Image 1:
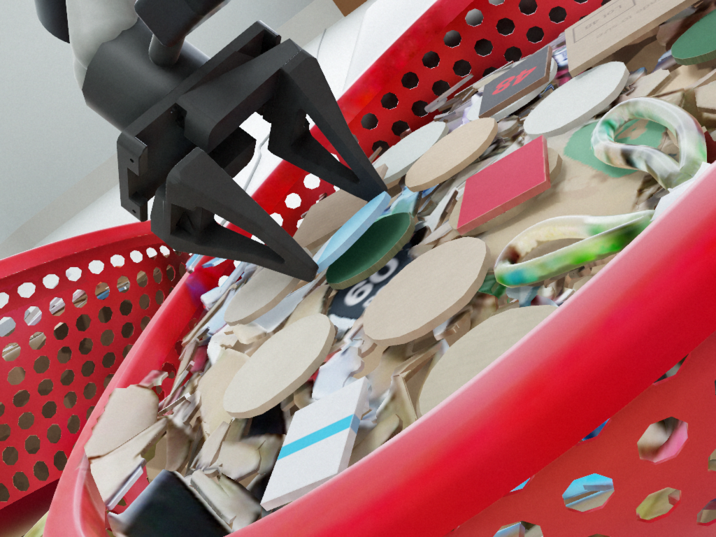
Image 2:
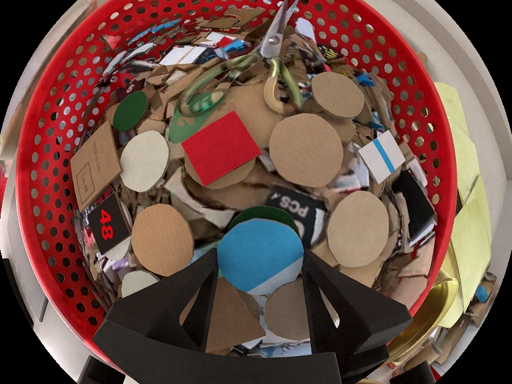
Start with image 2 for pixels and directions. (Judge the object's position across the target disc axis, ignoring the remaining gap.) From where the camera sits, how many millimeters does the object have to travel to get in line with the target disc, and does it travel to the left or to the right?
2 mm, to the right
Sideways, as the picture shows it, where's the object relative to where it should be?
Too far left
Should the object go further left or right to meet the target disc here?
right
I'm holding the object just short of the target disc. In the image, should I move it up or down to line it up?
up
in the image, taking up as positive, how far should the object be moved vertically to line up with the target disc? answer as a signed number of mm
+9 mm
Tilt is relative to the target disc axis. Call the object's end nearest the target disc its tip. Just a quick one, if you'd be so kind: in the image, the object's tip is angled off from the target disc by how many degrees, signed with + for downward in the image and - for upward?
-11°
